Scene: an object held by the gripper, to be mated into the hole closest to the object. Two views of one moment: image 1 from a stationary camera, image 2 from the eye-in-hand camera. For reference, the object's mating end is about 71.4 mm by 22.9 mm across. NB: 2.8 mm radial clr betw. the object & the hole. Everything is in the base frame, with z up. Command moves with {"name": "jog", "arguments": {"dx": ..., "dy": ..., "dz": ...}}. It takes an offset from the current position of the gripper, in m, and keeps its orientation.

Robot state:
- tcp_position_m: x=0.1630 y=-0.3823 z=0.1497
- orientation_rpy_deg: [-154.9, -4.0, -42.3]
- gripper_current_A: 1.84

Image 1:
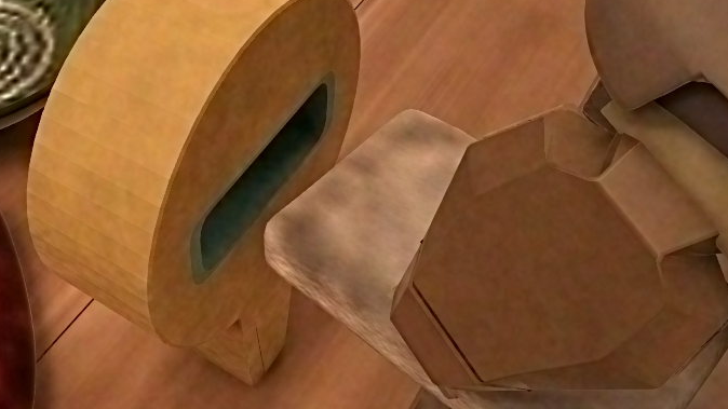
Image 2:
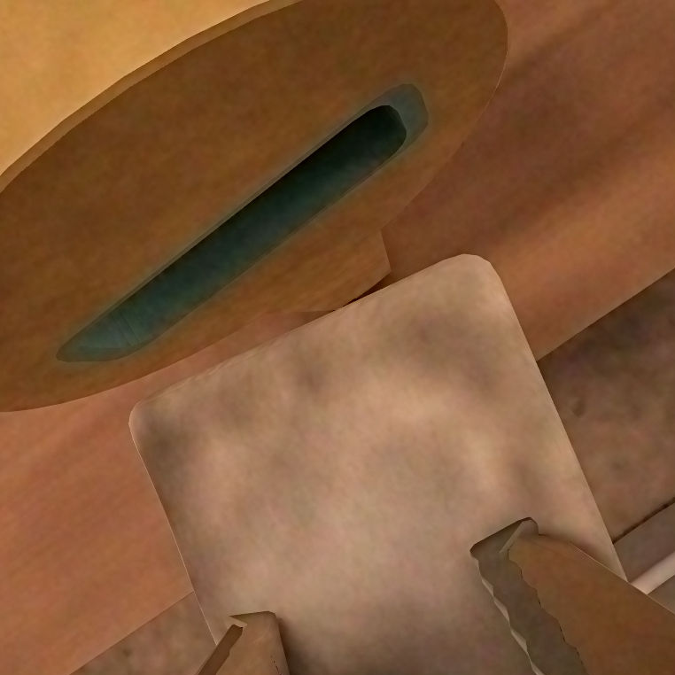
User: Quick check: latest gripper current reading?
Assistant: 1.84 A
